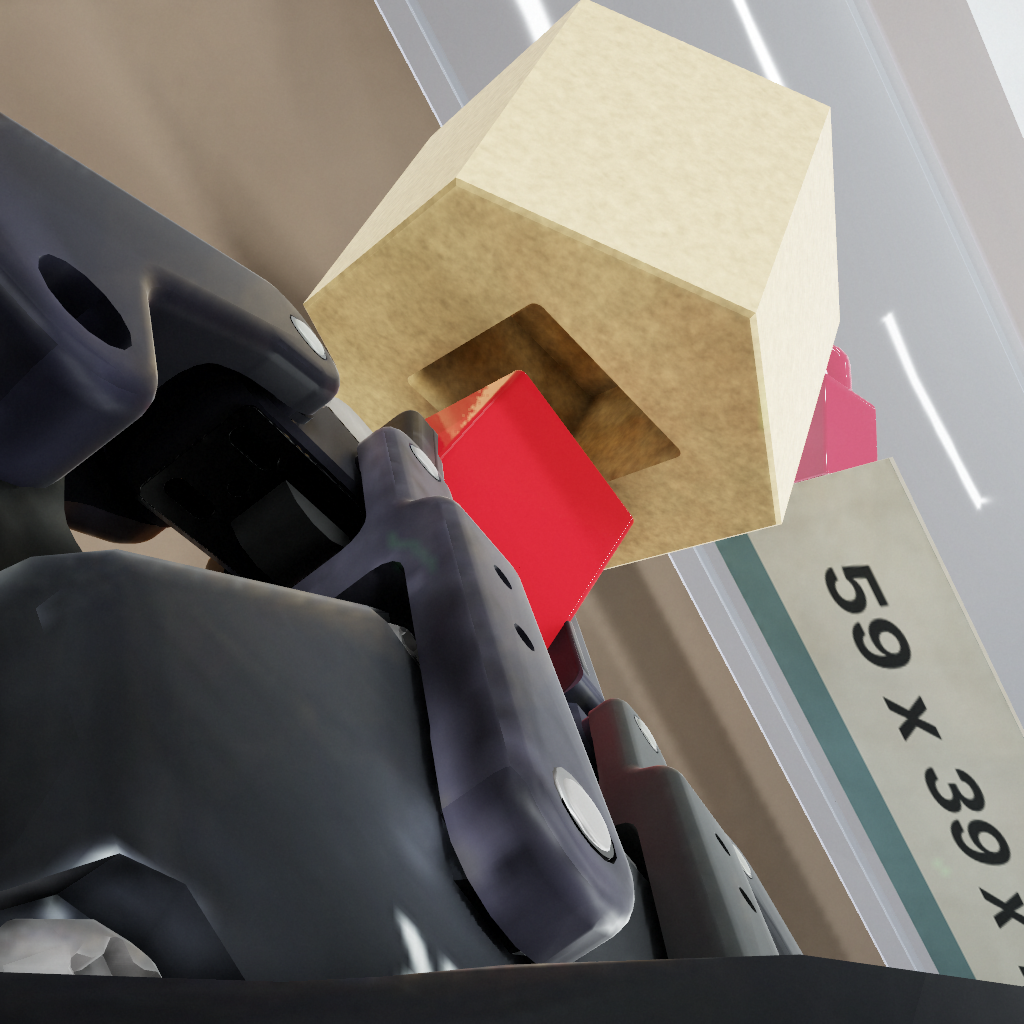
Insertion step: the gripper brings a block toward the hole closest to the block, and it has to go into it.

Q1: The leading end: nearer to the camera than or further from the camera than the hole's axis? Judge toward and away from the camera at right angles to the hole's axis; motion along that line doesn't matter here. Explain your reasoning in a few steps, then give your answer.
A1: Leading end at (516, 473), hole at (538, 415)
Gap along the axis ≈ 7.7 mm
Pushed straight in, it lands at (532, 441)
Its miss has a component of 25.6 px further from the camera
Scale that way ≈ 3.6 px/mm
Offset = 25.6 / 3.6 = 7.1 mm
Answer: Further
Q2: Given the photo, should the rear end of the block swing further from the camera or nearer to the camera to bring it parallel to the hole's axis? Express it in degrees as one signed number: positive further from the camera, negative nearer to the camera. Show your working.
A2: If it were straight, the block would be seen about 55° from end-on
It's seen about 49° from end-on
Its rear end leans 55 - 49 = 6° nearer to the camera, so its leading end points further from the camera
Answer: 6
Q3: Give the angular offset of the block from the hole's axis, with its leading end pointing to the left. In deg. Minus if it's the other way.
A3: -9
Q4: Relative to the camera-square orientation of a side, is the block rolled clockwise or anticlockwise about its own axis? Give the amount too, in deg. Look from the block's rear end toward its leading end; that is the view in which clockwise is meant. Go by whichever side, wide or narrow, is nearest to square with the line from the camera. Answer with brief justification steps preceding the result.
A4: Across its leading end, its midline runs from (459, 400) to (570, 543)
Square to the camera, that would run from (443, 414) to (588, 532)
So it's rolled about 20° clockwise
Answer: Clockwise, 20°
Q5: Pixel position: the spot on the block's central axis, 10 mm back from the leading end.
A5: (487, 509)
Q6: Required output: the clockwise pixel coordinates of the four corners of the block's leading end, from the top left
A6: (404, 429), (522, 366), (638, 522), (511, 562)
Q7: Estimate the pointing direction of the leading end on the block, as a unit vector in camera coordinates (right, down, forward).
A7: [0.48, -0.61, 0.63]
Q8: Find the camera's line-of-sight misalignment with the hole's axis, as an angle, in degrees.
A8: 51°
